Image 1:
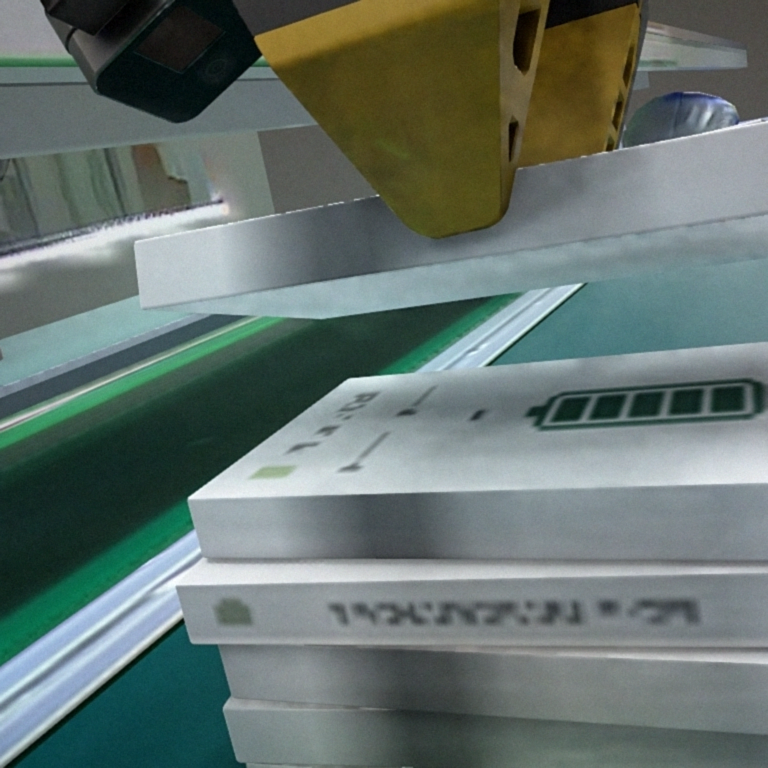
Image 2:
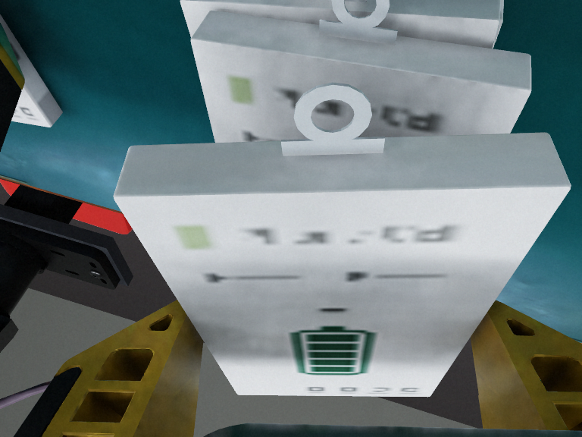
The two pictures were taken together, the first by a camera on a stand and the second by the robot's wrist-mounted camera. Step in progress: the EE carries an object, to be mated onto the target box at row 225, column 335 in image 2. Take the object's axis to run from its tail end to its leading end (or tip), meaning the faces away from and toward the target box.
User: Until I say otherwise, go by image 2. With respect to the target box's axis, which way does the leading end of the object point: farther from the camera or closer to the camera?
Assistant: farther
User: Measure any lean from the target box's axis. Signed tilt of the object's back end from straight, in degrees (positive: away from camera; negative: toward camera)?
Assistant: -2.2°
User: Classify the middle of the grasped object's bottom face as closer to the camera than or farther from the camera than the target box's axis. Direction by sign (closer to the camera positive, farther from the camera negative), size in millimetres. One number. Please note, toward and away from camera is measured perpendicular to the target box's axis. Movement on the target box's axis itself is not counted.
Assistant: 4
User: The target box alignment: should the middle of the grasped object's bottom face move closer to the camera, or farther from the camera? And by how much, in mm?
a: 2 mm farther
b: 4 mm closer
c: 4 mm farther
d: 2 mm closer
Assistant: c
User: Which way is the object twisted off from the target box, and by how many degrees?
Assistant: Counterclockwise, 2.3°
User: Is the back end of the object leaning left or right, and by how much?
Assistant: Right, 14.4°
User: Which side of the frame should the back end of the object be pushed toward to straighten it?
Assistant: Left
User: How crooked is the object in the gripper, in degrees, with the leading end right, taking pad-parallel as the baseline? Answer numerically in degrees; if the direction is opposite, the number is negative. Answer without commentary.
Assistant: -0.5
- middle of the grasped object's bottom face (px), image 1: (532, 274)
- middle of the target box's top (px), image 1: (563, 409)
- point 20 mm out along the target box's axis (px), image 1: (549, 312)
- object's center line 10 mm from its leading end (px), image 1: (527, 225)
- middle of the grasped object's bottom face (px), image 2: (331, 294)
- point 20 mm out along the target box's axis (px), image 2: (320, 276)
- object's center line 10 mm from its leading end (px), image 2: (332, 326)
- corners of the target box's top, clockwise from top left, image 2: (186, 36), (535, 89), (414, 326), (248, 284)
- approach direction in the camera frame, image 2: [0.28, -0.80, 0.54]
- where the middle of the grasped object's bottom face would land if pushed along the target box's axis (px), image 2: (350, 223)
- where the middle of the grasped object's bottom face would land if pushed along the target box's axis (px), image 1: (551, 402)
